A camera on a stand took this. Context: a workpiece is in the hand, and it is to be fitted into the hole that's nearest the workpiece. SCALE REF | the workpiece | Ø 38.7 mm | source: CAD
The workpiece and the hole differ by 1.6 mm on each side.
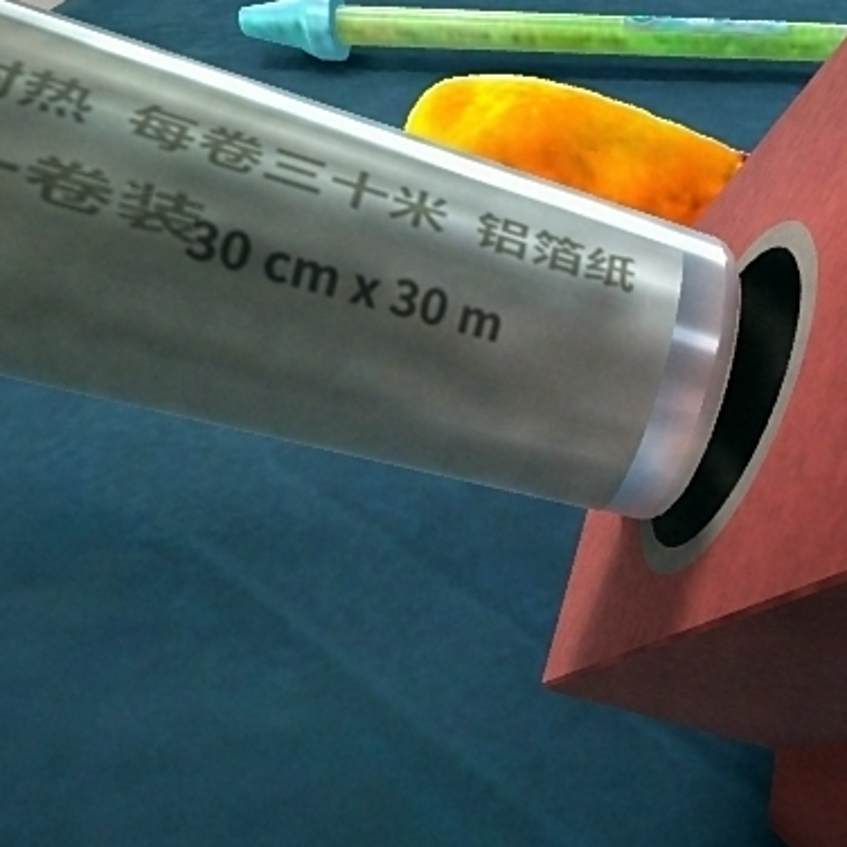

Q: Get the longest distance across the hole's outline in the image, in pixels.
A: 320 px
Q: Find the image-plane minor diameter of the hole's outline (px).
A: 98 px
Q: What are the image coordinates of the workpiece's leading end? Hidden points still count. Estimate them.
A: x=690, y=383
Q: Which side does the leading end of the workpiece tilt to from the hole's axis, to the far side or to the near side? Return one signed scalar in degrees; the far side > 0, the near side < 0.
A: -1
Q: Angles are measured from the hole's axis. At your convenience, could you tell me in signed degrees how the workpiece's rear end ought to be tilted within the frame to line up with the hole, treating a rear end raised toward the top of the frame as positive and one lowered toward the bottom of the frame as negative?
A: +6°
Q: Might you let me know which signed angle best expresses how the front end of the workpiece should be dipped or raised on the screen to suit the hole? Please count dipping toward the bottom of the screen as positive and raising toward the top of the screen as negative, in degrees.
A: +6°
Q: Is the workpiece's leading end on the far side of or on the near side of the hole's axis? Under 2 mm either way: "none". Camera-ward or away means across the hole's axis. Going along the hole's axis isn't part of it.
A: Far side
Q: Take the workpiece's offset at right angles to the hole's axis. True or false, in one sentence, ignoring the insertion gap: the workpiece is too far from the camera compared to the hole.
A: True, it is too far from the camera.
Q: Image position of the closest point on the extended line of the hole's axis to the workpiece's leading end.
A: x=697, y=387
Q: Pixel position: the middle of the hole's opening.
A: x=718, y=395
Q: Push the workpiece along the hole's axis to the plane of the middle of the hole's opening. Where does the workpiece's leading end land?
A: x=710, y=391
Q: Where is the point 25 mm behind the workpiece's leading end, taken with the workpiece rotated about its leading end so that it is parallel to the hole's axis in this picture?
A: x=511, y=310
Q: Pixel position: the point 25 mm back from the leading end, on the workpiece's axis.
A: x=504, y=330
